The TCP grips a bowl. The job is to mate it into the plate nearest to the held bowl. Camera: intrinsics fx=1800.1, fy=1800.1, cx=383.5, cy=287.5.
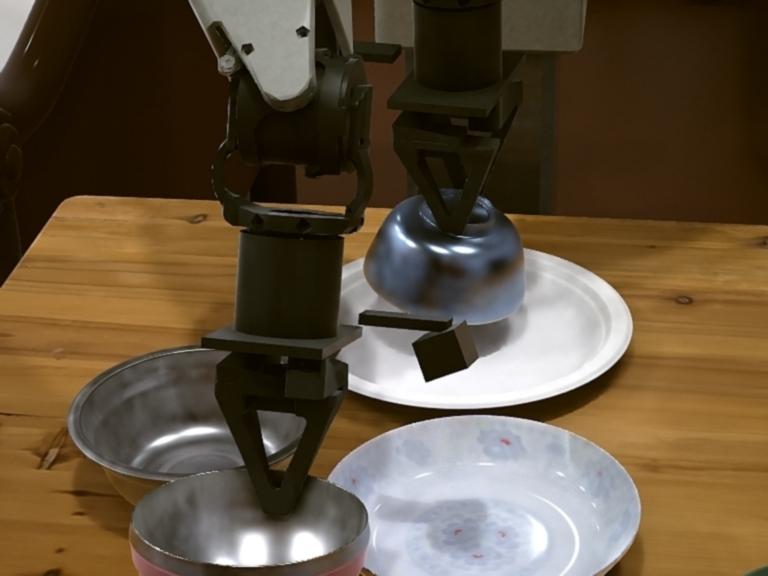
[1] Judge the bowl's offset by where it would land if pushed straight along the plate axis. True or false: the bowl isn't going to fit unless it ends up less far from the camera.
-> True
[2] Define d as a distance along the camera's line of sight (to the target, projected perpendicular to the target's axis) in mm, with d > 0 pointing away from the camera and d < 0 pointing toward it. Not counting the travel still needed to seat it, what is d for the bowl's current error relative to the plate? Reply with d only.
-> 24.6
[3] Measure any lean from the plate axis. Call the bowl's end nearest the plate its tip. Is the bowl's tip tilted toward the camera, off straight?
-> No.
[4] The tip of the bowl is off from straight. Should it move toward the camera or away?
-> toward
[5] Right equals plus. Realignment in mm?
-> 11.7 mm
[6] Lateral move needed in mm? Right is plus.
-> 11.7 mm
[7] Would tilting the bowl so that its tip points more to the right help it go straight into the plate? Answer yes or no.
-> yes
